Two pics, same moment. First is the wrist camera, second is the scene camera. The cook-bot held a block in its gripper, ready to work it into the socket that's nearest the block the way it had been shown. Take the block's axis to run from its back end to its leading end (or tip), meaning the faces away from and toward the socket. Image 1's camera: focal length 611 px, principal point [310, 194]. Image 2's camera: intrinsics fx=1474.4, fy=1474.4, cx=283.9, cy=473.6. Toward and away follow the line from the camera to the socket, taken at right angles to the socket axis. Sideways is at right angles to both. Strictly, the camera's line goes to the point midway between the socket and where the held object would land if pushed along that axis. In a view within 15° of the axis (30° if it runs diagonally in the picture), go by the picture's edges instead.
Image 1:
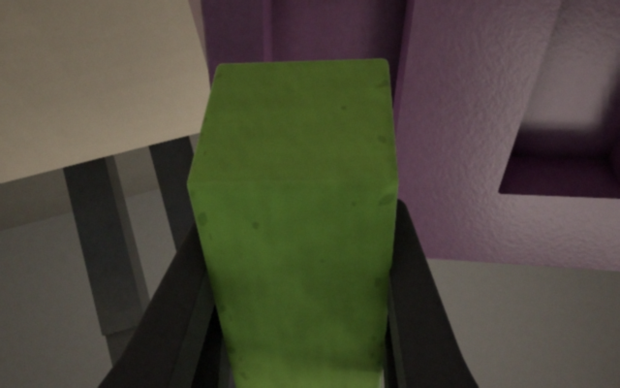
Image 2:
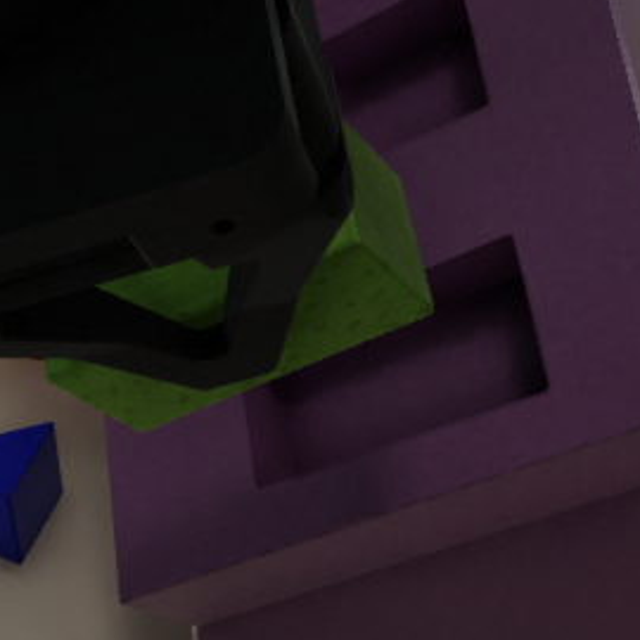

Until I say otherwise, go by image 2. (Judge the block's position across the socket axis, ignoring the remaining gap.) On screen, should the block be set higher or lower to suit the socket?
higher
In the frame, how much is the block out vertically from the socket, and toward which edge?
2.2 mm, toward the bottom edge
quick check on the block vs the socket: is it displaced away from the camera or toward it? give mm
toward the camera, 1.9 mm
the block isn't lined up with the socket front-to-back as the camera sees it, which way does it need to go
back, away from the camera
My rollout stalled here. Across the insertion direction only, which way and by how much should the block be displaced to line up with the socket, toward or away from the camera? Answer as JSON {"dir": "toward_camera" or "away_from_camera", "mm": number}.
{"dir": "away_from_camera", "mm": 1.9}
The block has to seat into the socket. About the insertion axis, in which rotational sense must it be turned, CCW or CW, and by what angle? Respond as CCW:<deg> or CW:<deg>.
CW:3
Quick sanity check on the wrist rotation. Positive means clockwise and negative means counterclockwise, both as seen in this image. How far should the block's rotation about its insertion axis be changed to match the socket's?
3°
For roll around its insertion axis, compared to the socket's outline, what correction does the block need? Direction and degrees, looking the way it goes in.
Clockwise 3°
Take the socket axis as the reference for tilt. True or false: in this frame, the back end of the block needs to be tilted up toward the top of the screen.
False
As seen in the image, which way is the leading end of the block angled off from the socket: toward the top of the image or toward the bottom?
bottom
